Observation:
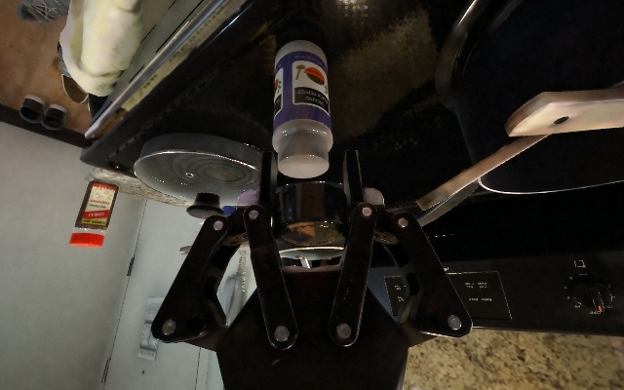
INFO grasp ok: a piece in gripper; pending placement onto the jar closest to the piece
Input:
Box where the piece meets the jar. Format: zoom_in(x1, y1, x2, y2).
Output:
zoom_in(210, 70, 420, 280)
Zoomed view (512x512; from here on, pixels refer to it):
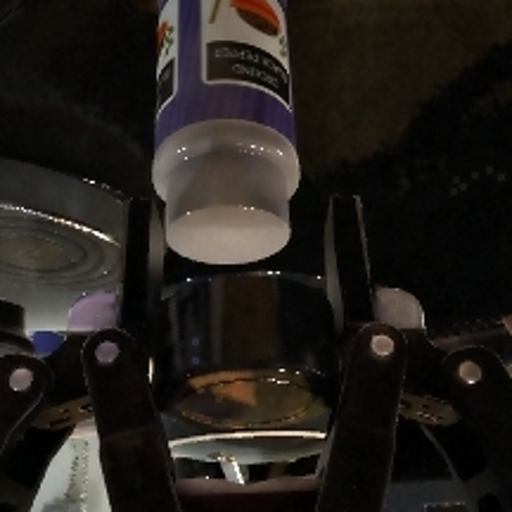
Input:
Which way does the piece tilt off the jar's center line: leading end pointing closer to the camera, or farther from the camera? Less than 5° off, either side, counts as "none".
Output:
Farther
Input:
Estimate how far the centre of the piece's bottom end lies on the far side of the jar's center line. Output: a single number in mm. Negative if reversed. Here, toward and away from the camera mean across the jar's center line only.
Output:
-23
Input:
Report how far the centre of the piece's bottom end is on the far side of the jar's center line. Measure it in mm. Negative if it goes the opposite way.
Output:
-23
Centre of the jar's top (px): (227, 238)
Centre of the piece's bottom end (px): (244, 321)
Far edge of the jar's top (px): (229, 264)
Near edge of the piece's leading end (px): (244, 274)
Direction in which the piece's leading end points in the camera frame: [-0.04, -0.88, 0.48]
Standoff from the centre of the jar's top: 35 mm
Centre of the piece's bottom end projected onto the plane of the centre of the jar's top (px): (240, 198)
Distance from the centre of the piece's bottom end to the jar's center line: 24 mm
